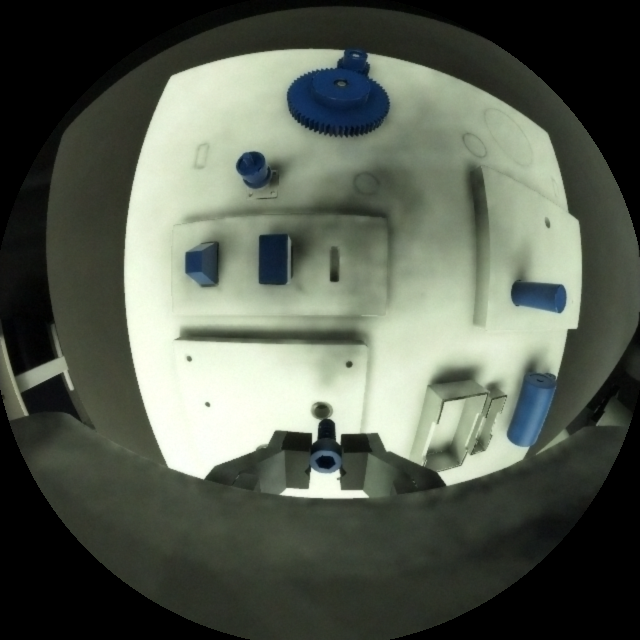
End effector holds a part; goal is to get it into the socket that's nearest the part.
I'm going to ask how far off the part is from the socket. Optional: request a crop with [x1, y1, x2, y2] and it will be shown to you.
[300, 380, 400, 480]
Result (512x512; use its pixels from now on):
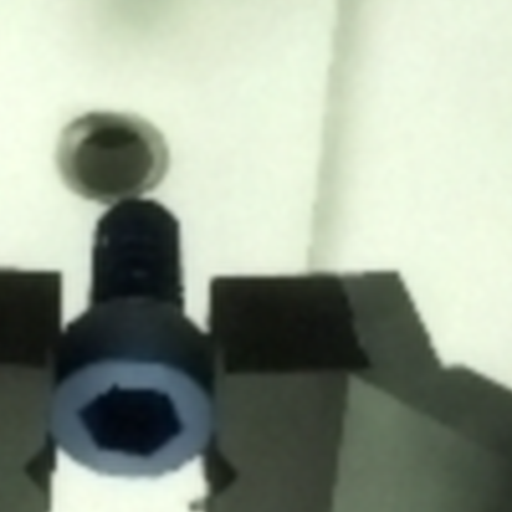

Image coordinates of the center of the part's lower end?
[137, 232]

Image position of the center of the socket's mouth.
[112, 161]

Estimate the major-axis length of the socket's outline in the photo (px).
81

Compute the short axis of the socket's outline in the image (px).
65

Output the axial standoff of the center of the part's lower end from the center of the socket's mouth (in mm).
19

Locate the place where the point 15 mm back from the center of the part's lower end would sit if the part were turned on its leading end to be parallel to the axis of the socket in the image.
[146, 334]

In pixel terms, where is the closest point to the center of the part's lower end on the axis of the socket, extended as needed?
[119, 266]

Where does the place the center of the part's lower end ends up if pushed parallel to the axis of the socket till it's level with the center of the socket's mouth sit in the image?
[128, 128]

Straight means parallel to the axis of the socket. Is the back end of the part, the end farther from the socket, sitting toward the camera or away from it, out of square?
Toward the camera

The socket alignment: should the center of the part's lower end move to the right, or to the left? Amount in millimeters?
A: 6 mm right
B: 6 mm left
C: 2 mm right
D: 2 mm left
D

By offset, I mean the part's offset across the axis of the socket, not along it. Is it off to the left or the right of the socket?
right

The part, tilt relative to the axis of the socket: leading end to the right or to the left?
Right

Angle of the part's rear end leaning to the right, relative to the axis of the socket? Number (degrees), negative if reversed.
-3.9

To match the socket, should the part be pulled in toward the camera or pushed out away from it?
Pushed out

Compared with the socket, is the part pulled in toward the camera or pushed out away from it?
Pulled in
